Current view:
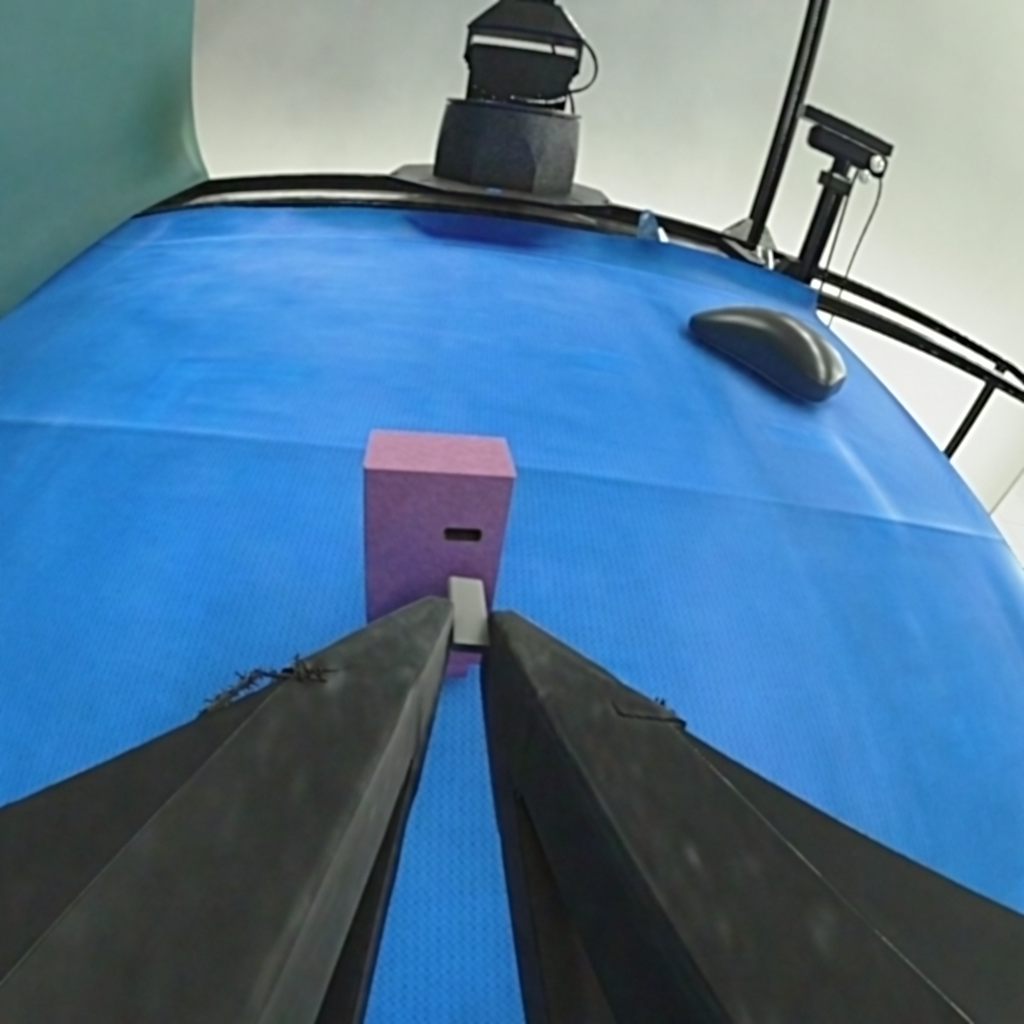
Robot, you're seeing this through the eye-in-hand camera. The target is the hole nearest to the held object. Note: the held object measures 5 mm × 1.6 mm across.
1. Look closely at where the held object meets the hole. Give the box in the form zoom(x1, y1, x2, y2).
zoom(380, 500, 600, 720)
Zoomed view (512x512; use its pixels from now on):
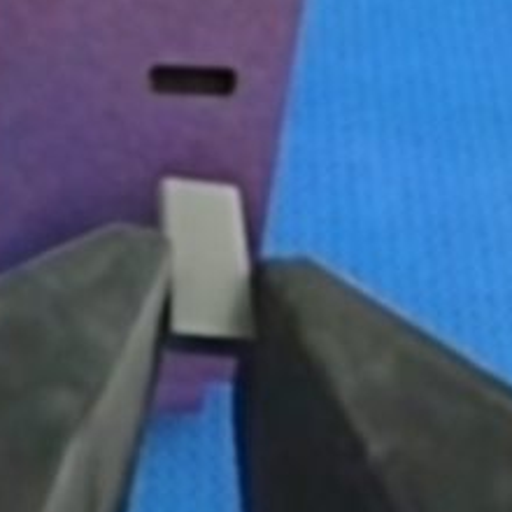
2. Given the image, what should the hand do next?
Turn the held object 6° anticlockwise, as seen from its back end. Move the held object 1 mm to the right and 3 mm nearer to the camera. Then guide it straight in.
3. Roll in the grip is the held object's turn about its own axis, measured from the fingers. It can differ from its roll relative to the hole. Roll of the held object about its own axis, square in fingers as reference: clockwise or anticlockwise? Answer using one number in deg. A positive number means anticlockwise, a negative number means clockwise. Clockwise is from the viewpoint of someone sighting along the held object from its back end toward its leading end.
-6
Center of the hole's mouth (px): (192, 80)
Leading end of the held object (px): (197, 192)
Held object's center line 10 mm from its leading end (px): (207, 305)
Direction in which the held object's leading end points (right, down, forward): [-0.13, -0.52, 0.85]
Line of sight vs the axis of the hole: 35°
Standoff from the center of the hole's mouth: 8 mm
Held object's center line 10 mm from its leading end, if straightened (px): (210, 308)
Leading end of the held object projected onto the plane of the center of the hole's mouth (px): (189, 118)
